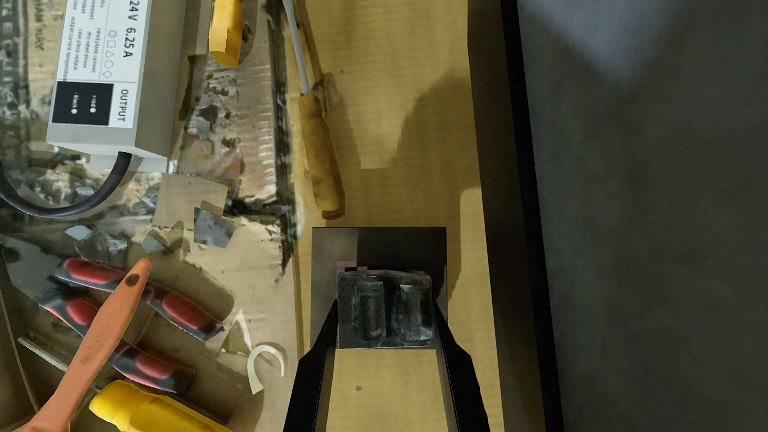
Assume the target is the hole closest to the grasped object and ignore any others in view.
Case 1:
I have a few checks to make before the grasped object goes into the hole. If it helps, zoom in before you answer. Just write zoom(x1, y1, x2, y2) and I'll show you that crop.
zoom(340, 220, 480, 360)
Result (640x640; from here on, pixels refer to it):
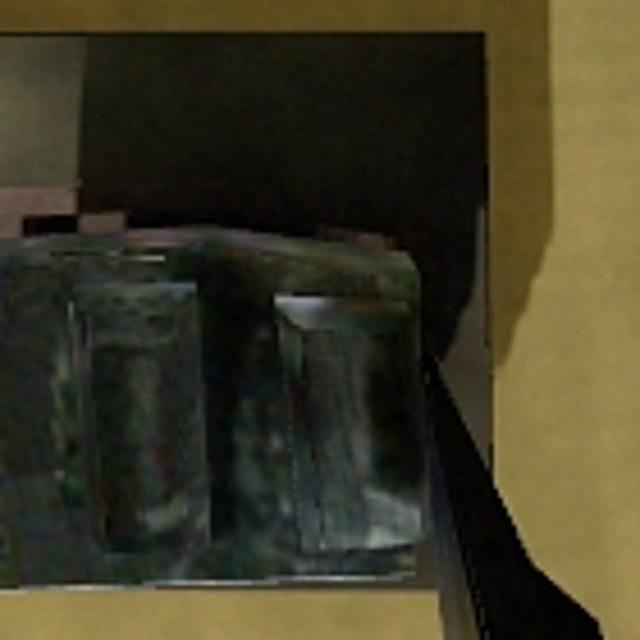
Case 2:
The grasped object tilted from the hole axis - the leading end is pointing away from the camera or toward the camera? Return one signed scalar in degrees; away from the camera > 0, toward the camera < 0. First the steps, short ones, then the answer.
Leading end at [205, 384]
10 mm back along its center line: [204, 418]
If it were straight, that would be at [204, 410]
The difference has a component of 8.0 px away from the camera
At about 8.28 px/mm, that's 8.0 / 8.28 = 1.0 mm
Its rear end leans asin(1.0 / 10) = 6° that way, so its leading end points toward the camera
So: -6
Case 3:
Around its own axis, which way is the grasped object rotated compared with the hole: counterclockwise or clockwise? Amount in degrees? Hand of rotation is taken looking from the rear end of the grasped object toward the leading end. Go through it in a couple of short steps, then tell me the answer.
Across its leading end, its midline runs from [3, 387] to [407, 382]
Matched to the hole, that would run from [3, 384] to [407, 385]
So it's rolled about 1° counterclockwise
So: Counterclockwise, 1°
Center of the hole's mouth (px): [207, 361]
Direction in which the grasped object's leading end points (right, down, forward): [0.01, -0.04, 1.00]
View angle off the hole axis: 16°
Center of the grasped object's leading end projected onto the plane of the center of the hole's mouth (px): [205, 358]
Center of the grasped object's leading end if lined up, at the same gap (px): [206, 387]
